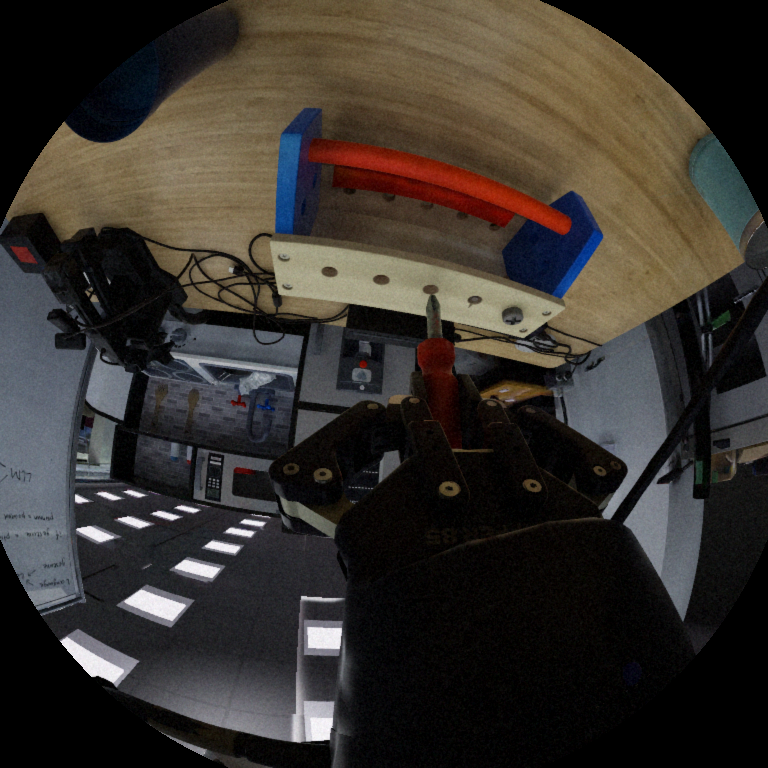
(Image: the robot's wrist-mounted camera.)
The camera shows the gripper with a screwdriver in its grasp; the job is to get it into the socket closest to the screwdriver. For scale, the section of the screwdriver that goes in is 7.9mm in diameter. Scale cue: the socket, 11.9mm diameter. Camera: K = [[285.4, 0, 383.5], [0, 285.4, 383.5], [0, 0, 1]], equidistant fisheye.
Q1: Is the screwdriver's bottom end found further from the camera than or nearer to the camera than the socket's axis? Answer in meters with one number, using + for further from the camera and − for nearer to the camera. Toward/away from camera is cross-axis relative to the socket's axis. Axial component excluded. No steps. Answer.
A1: -0.0038
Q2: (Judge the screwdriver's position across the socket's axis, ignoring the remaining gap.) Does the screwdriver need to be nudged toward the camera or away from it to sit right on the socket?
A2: Away from it
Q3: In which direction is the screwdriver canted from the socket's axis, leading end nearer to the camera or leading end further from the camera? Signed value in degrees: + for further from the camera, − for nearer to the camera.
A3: 13
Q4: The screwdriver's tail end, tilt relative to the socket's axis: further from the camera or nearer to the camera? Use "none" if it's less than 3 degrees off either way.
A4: Nearer
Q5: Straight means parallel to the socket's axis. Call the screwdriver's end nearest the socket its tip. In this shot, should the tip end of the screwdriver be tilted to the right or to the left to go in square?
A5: It should be tilted to the right.
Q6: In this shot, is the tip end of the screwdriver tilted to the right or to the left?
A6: It's tilted to the left.
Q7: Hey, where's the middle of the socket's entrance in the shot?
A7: [430, 289]
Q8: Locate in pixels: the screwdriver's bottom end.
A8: [432, 296]
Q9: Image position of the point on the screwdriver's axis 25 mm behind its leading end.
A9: [433, 319]
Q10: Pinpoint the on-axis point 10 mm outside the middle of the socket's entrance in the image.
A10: [430, 299]
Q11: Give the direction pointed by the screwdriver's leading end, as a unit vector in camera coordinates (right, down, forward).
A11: [0.06, -0.86, 0.50]
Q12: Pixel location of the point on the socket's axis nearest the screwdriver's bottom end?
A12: [430, 298]
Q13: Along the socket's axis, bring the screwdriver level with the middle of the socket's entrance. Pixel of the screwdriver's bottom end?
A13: [431, 287]
